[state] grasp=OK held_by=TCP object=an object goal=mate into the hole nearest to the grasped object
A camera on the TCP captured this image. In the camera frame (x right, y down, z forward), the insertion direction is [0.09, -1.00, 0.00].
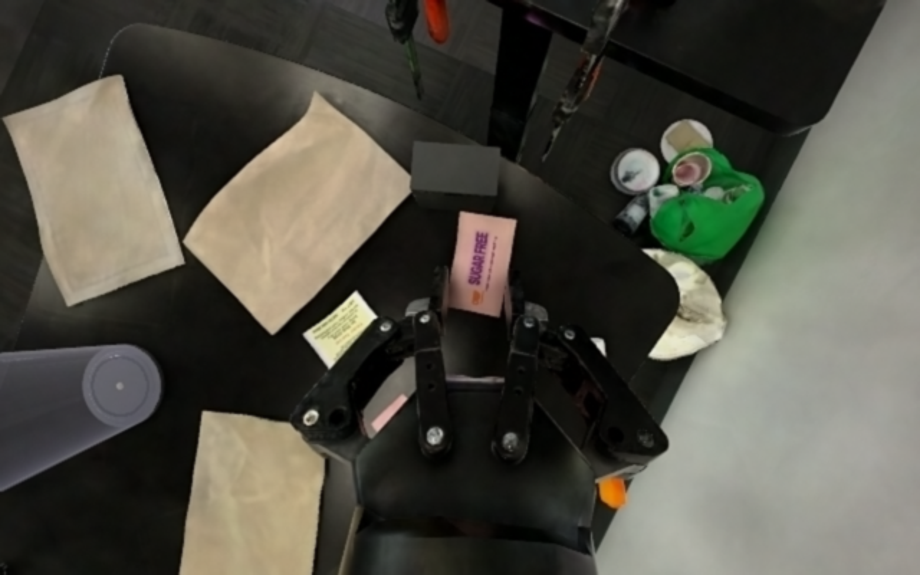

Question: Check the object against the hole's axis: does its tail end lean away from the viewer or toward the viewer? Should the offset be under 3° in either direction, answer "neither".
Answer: neither
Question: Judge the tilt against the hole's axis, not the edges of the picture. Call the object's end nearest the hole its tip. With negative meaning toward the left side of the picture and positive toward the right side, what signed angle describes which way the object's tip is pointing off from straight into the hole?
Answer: +4°
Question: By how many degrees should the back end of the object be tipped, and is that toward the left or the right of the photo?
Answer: 4°, toward the right.
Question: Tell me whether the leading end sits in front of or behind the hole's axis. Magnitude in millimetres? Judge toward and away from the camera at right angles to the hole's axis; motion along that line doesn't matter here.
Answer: Unclear from this view: somewhere between 12.0 mm in front and 1.0 mm behind. I'd look again from closer, or from another side.
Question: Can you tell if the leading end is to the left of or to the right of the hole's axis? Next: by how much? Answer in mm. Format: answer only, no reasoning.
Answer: 23.7 mm right
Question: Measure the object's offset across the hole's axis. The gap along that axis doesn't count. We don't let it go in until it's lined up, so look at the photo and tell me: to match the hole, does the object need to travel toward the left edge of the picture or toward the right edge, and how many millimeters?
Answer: Toward the left edge, 23.7 mm
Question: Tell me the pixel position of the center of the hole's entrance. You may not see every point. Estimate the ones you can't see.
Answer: (452, 194)
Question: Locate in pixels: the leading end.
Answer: (488, 215)
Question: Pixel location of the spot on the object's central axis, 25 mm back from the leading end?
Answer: (481, 255)
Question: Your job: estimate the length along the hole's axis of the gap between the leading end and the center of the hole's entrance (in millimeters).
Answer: 13.6
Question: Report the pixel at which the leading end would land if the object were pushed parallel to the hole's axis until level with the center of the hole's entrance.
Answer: (490, 193)
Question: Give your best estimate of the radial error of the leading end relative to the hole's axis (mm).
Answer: 25.2
